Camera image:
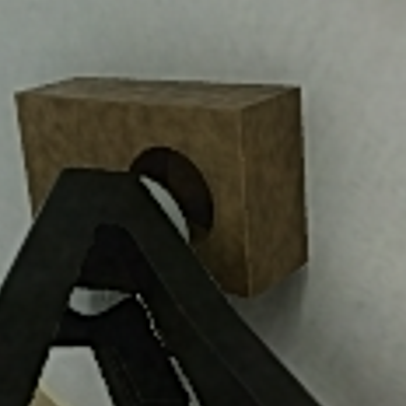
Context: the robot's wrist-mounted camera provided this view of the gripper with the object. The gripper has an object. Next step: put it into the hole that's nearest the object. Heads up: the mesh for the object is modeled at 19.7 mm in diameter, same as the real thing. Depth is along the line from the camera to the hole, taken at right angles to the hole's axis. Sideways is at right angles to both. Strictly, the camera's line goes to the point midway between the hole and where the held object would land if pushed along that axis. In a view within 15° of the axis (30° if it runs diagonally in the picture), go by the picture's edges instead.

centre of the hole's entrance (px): (168, 200)
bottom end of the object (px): (152, 223)
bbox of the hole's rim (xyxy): [127, 146, 213, 252]
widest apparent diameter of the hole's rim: 112 px
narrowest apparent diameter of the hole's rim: 79 px
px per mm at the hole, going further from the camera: 3.7
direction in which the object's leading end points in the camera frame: [0.75, -0.34, 0.57]
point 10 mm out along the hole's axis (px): (133, 216)
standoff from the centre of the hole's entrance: 2.4 mm
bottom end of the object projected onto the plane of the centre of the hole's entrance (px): (160, 219)
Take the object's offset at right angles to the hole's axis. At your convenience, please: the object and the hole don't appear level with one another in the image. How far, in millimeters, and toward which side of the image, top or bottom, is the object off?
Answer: Toward the bottom, 2.8 mm
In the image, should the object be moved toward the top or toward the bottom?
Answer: Top
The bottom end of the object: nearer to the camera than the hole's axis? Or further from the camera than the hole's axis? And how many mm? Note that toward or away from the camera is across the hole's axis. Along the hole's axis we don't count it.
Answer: further, 4.3 mm
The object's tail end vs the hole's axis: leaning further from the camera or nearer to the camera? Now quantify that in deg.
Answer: further, 7°
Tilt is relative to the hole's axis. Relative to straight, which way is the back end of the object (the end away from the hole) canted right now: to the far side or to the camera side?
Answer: Far side
